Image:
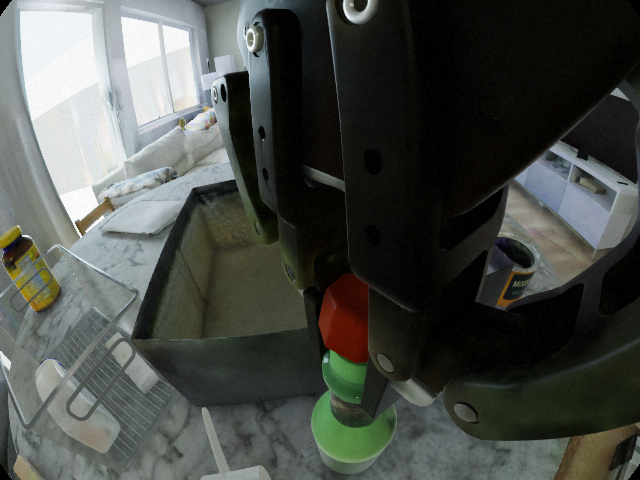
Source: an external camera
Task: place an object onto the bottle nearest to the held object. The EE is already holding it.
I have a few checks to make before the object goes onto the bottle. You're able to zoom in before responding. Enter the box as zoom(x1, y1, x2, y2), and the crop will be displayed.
zoom(270, 240, 420, 390)
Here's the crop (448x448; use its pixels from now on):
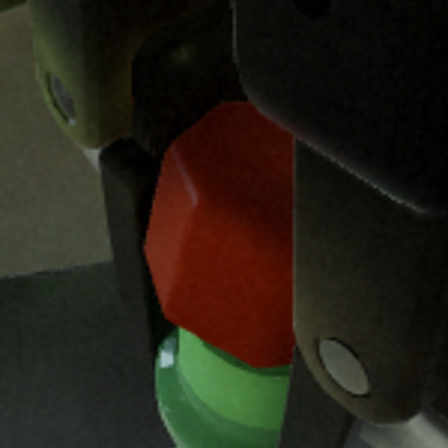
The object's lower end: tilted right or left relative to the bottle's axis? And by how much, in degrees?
left, 10°
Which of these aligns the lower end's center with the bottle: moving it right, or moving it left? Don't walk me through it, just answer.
right
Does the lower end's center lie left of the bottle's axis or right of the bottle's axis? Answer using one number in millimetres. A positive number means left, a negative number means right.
+2
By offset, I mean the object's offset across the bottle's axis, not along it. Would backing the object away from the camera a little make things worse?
No
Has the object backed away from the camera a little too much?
No
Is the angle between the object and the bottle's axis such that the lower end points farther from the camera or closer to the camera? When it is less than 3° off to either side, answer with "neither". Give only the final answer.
closer
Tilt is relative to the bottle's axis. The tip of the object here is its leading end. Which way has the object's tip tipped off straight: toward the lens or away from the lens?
Toward the lens, by 12°.
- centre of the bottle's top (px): (285,285)
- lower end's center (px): (266,273)
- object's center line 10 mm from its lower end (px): (291,195)
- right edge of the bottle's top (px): (392,291)
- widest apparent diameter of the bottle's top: 211 px
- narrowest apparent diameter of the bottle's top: 173 px
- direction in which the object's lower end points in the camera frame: [-0.15, 0.90, 0.41]
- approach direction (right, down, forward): [0.06, 0.82, 0.57]
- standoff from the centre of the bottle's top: 4 mm
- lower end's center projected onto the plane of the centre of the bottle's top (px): (264,294)
